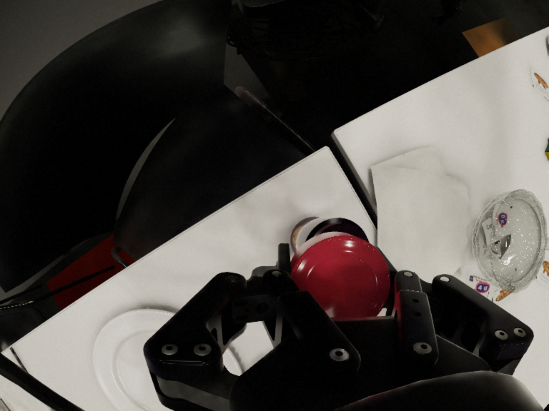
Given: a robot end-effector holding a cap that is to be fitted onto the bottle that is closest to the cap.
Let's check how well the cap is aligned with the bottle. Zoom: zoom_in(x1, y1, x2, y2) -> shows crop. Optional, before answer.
zoom_in(220, 180, 390, 350)
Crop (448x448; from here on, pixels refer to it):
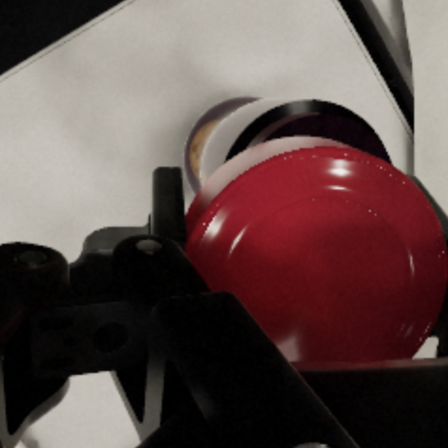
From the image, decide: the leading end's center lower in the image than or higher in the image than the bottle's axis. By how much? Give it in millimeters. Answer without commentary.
Lower, 7 mm
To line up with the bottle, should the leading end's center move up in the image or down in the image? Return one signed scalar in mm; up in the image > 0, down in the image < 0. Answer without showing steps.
7
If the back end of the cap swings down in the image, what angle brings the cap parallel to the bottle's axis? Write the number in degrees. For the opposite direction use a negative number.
-1.8
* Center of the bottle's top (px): (320, 196)
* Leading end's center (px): (297, 255)
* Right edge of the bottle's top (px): (398, 193)
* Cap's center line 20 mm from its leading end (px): (318, 283)
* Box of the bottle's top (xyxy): [239, 114, 397, 275]
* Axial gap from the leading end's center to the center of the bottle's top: 35 mm
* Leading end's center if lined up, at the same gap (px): (368, 220)
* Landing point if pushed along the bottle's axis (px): (262, 225)
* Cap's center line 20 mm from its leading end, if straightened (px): (325, 279)
